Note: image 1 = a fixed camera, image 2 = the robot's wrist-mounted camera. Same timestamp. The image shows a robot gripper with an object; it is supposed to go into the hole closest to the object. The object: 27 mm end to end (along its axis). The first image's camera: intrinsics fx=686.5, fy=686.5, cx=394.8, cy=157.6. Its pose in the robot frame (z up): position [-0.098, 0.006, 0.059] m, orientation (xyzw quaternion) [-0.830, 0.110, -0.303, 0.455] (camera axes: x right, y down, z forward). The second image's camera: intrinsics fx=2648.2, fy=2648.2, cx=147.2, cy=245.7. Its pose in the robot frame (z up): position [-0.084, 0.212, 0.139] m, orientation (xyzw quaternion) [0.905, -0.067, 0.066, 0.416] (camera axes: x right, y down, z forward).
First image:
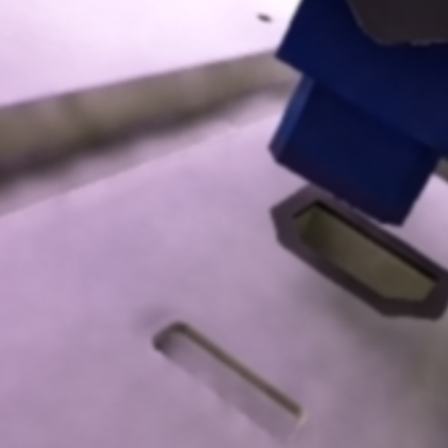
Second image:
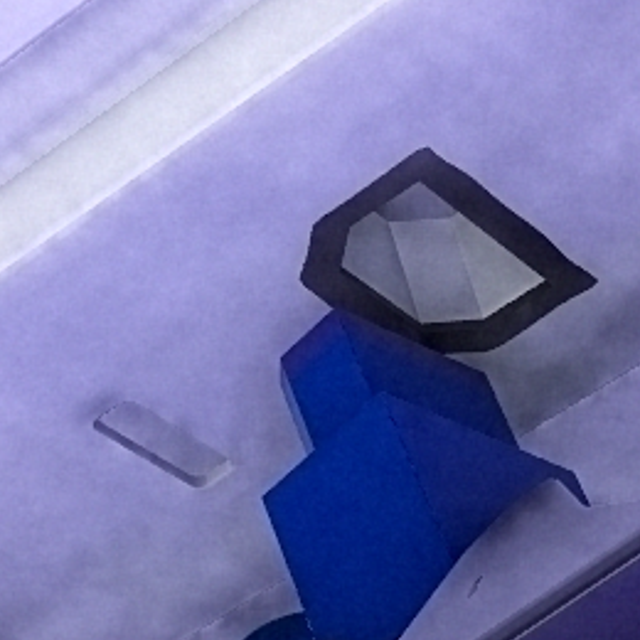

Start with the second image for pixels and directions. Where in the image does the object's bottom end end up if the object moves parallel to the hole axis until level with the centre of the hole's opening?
[346, 279]
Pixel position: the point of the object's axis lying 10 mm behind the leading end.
[419, 480]
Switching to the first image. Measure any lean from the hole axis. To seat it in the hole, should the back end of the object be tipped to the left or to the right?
left
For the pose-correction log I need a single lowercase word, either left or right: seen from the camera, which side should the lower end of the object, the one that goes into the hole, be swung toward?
right
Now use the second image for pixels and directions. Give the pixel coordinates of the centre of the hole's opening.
[437, 269]
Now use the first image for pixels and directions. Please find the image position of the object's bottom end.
[339, 182]
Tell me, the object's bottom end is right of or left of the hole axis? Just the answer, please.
Left
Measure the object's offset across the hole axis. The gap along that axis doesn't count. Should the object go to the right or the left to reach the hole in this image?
The right
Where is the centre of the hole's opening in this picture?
[362, 253]
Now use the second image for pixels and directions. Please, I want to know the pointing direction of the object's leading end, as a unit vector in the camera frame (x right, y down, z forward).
[-0.26, -0.71, 0.66]
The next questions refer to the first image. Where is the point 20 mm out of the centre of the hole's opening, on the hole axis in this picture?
[434, 110]
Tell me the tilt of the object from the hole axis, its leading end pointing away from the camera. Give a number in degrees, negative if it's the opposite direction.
-4.4
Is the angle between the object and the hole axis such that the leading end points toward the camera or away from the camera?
Toward
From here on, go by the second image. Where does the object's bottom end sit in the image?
[375, 374]
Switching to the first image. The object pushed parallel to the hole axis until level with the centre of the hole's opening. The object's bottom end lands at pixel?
[309, 247]
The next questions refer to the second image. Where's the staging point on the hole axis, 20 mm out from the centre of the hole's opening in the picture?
[507, 482]
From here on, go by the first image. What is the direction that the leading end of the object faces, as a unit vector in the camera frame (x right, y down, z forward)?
[-0.46, 0.83, 0.33]
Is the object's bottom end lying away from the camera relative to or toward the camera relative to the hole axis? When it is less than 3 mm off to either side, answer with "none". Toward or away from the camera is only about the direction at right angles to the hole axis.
Toward
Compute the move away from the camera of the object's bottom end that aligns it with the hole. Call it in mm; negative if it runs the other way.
3.9
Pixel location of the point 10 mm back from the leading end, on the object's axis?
[380, 103]
